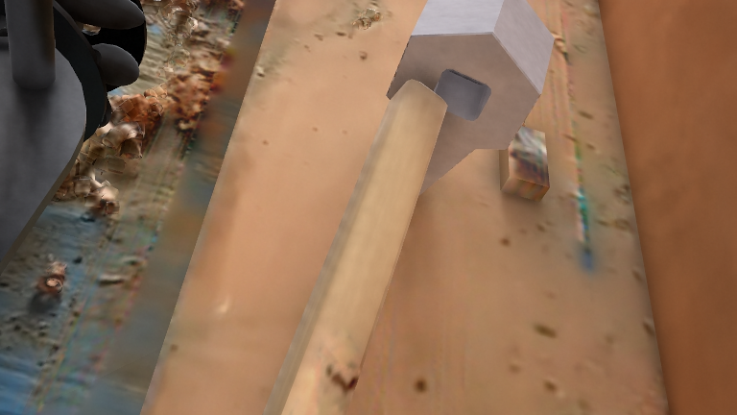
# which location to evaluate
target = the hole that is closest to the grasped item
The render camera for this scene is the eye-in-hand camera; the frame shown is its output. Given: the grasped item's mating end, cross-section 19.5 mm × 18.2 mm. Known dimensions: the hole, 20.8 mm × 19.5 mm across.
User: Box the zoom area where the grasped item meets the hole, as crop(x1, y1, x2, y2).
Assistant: crop(290, 0, 540, 250)
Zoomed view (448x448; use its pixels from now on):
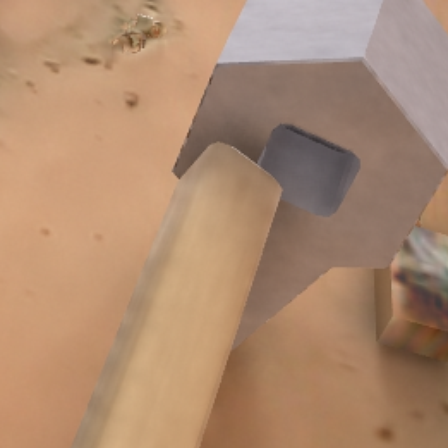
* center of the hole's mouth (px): [305, 171]
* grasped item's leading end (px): [231, 182]
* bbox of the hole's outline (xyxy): [247, 118, 366, 221]
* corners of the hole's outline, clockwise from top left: [278, 118], [366, 158], [331, 221], [247, 184]
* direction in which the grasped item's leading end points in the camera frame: [0.24, -0.64, 0.73]
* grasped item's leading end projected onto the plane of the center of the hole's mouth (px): [237, 167]
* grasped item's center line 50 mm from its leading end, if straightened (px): [168, 331]
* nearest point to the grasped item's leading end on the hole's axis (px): [299, 186]
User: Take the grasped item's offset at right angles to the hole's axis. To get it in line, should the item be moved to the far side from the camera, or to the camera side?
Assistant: To the camera side, 5.8 mm.
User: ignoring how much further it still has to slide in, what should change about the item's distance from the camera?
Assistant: make it closer
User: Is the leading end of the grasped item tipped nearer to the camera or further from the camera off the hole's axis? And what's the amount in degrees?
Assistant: further, 4°
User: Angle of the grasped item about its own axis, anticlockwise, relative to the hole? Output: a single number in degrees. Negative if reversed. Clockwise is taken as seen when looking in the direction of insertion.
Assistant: -16
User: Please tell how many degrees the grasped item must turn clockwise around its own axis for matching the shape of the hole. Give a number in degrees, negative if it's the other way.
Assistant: -16
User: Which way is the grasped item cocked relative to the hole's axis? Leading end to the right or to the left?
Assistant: left
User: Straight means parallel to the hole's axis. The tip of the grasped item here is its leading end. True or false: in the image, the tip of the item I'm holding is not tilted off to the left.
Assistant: False
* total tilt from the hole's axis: 5°
